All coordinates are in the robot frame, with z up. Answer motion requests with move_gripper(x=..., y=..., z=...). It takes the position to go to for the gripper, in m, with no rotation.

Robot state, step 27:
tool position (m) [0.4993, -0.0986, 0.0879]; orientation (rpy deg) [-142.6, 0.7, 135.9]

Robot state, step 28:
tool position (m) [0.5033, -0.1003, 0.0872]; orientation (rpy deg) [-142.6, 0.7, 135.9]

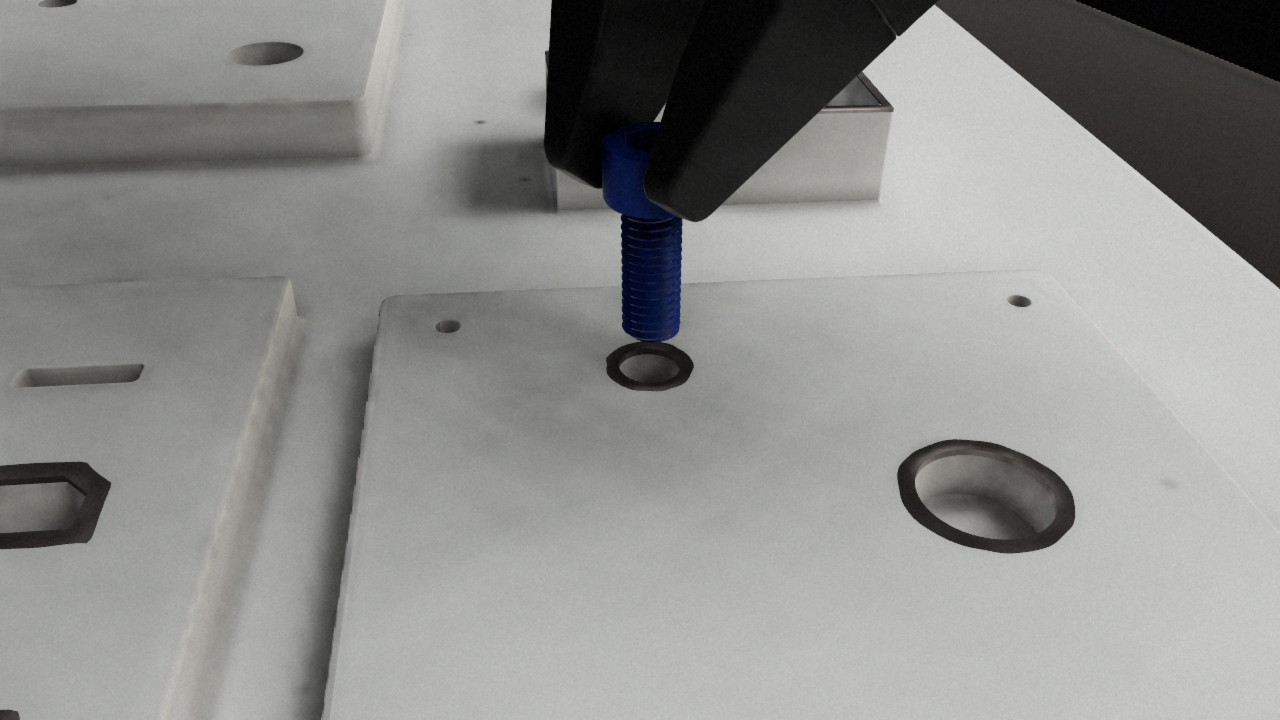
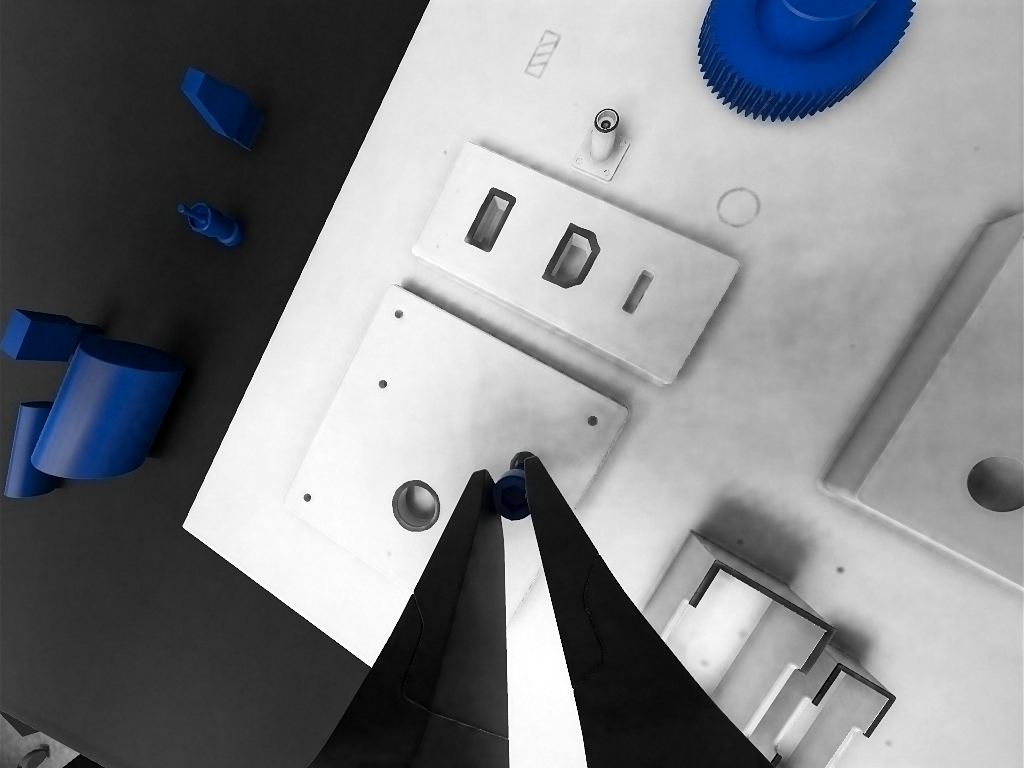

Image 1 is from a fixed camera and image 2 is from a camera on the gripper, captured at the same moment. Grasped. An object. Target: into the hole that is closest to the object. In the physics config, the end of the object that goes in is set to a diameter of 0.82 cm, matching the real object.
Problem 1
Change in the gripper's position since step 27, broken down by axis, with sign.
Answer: [0.0040, -0.0017, -0.0007]

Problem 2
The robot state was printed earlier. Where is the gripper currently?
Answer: [0.5033, -0.1003, 0.0872]

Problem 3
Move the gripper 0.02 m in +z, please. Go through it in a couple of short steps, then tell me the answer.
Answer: Now at [0.5033, -0.1003, 0.0872]
Move by [0.0000, 0.0000, 0.0200]
x: 0.5033 + 0.0000 = 0.5033
y: -0.1003 + 0.0000 = -0.1003
z: 0.0872 + 0.0200 = 0.1072
=> move_gripper(x=0.5033, y=-0.1003, z=0.1072)
